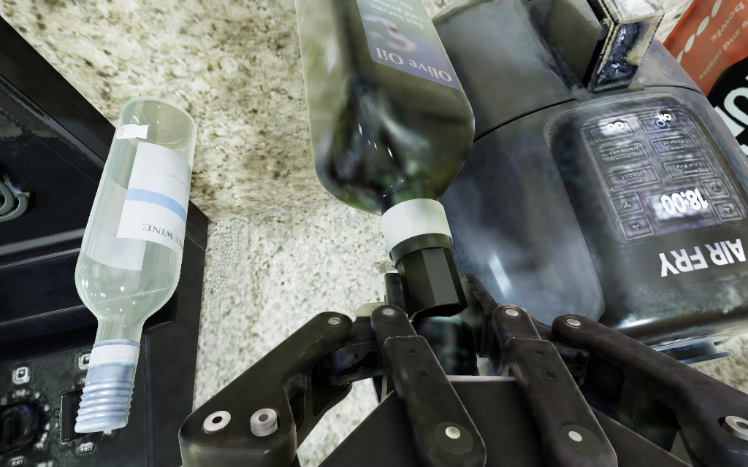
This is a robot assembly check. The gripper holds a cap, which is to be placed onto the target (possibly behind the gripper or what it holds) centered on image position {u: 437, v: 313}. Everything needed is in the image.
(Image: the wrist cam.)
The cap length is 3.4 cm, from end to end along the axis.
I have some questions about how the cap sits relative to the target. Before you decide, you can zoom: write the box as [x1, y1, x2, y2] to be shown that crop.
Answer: [360, 250, 490, 380]
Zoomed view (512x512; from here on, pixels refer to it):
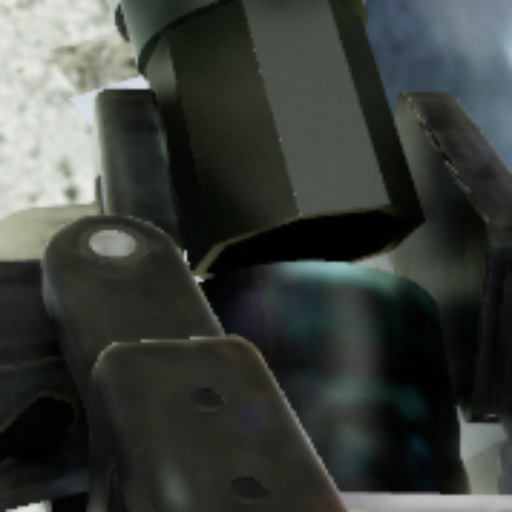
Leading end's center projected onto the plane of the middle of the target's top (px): (279, 265)
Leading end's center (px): (294, 326)

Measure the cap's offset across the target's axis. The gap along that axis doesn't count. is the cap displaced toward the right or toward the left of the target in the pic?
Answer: toward the left

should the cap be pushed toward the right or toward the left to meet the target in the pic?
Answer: toward the right
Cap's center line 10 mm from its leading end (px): (304, 417)

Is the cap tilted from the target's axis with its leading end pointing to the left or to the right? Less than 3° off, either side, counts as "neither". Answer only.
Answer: Right
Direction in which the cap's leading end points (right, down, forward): [0.01, -0.76, 0.65]
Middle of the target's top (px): (306, 248)

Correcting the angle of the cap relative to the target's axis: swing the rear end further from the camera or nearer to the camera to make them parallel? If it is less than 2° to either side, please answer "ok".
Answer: Further
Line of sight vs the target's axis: 75°

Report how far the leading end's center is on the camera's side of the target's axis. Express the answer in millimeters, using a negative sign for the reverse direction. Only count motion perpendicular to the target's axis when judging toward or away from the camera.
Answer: -4.4

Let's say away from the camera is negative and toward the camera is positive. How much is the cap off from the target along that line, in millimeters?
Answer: -4.4 mm
